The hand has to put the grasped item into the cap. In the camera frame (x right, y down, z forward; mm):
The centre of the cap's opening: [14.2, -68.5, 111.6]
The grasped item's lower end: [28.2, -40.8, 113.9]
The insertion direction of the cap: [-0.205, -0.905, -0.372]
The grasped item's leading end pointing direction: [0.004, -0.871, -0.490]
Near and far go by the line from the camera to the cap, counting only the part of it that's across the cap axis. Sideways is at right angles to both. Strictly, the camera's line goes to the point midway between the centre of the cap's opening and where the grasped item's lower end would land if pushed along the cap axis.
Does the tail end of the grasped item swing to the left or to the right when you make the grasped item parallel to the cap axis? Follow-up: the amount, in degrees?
13° right

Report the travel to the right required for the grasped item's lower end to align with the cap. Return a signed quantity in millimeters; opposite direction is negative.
-9.6

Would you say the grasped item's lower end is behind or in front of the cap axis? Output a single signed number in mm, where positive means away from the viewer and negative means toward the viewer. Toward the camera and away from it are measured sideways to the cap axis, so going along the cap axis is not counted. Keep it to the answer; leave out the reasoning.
-6.9
